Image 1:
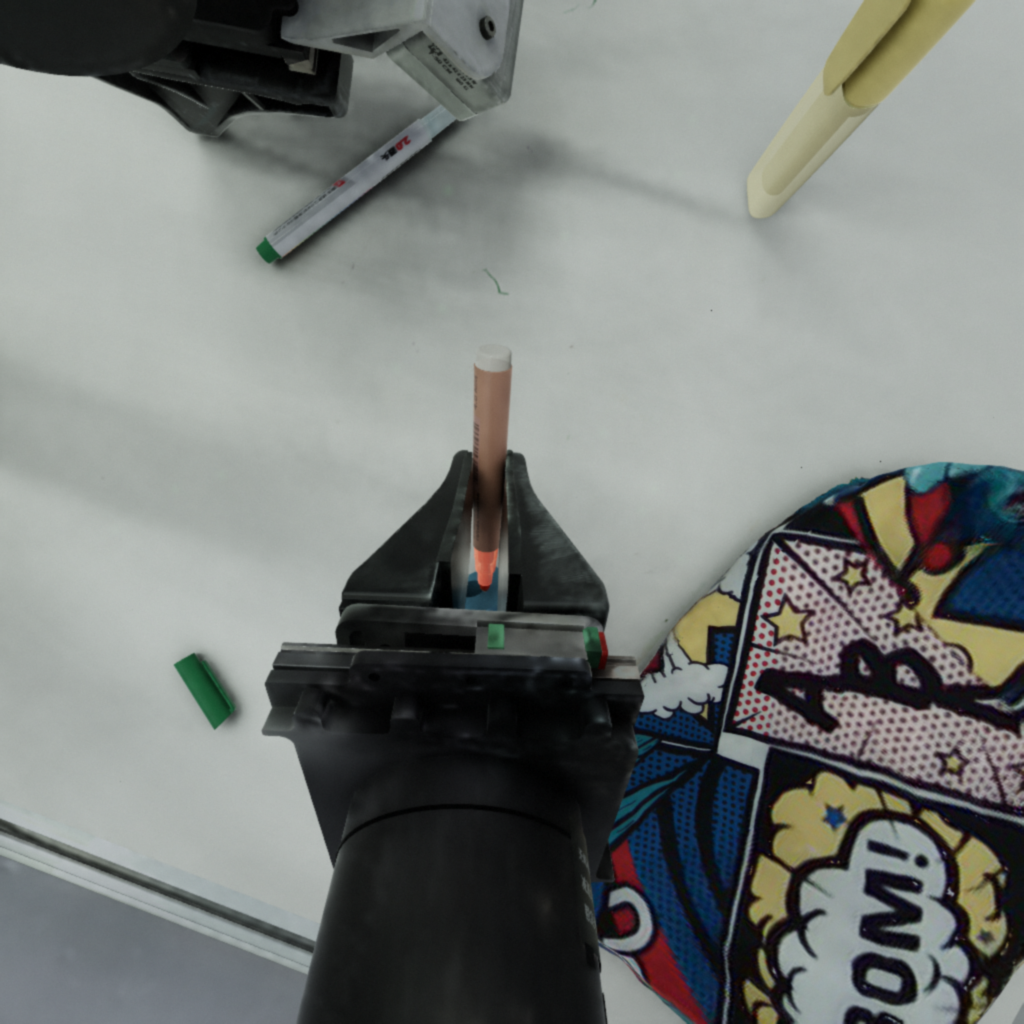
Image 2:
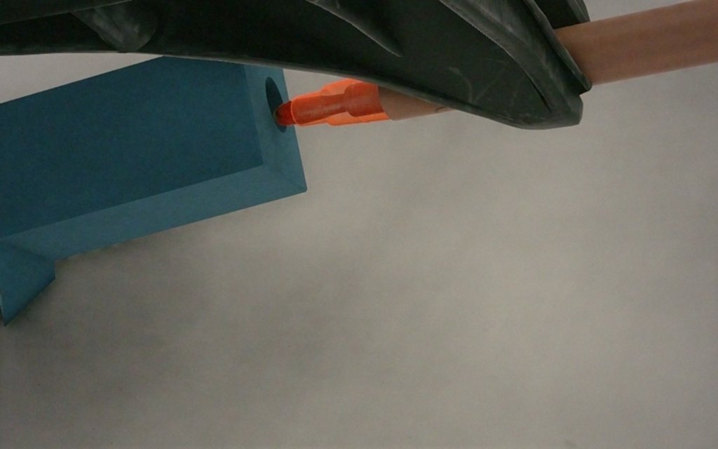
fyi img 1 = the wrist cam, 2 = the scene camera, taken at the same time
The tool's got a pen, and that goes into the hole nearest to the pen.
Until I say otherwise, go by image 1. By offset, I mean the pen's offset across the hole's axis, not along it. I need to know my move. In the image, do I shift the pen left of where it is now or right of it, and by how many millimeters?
Left of it, 5.5 mm
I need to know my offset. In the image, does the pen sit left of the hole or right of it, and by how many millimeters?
Right of it, 5.5 mm
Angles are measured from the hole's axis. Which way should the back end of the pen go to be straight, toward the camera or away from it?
Away from the camera, by 11°.
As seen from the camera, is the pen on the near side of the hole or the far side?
near
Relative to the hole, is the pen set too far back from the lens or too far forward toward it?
Too far forward toward the lens, 4.8 mm.
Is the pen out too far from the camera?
No
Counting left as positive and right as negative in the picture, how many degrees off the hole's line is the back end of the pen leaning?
-11°
